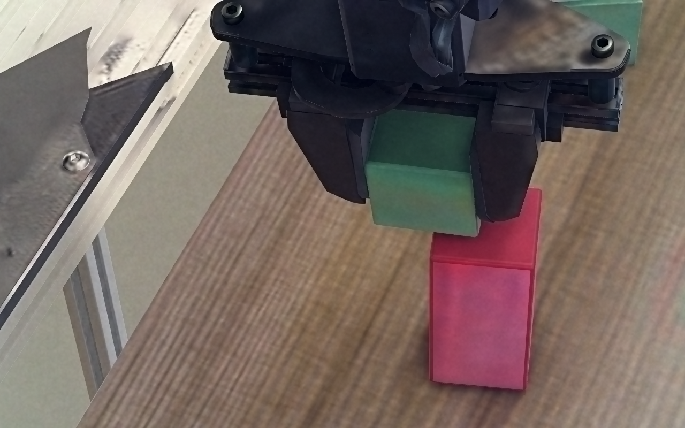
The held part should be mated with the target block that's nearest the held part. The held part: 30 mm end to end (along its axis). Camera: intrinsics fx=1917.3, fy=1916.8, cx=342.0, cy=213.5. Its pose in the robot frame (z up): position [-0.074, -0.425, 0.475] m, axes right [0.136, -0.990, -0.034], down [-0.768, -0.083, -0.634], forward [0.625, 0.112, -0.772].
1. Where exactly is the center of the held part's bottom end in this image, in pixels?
(435, 188)
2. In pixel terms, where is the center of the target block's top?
(486, 221)
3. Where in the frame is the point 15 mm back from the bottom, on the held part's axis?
(431, 157)
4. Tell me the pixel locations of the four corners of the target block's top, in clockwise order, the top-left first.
(439, 177), (542, 185), (535, 267), (428, 258)
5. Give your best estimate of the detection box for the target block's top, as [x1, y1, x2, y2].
[428, 177, 542, 267]
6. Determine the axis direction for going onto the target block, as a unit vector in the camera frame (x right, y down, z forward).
[0.03, 0.63, 0.77]
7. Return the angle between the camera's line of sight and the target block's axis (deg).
39.2
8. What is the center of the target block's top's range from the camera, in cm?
53.4 cm
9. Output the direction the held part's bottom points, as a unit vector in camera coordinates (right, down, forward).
[0.10, 0.55, 0.83]
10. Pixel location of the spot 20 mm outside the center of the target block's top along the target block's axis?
(488, 174)
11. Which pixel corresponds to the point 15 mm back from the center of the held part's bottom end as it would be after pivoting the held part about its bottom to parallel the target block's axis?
(435, 152)
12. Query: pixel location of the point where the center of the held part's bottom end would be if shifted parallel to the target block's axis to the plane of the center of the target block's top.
(434, 206)
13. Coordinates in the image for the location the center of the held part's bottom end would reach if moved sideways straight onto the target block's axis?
(487, 203)
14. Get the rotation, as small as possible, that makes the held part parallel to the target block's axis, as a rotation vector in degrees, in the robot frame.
[3, 7, 0]
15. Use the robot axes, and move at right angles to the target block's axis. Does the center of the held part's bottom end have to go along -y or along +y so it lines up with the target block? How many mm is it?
14.8 mm -y
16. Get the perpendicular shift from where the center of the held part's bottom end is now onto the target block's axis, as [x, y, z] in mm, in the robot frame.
[-3.8, -14.8, 0.0]
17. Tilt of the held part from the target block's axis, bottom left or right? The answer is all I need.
right
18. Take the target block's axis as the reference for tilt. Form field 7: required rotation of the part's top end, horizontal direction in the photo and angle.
Right, 3.5°
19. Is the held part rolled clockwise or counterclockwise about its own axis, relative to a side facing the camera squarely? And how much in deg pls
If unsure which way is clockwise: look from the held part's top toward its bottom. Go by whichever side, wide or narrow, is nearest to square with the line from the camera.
15.9 degrees clockwise
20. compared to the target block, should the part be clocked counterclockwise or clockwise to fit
counterclockwise
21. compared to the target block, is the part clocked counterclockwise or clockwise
clockwise
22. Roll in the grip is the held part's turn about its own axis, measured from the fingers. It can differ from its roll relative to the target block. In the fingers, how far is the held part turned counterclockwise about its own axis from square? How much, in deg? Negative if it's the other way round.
-0.7
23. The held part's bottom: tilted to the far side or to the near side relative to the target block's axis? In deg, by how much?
6.2 degrees to the far side
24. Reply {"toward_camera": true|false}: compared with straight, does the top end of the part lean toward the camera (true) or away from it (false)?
{"toward_camera": true}
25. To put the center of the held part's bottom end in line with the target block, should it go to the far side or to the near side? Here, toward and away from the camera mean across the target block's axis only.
near side
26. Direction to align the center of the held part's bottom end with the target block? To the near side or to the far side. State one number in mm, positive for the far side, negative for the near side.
-5.0
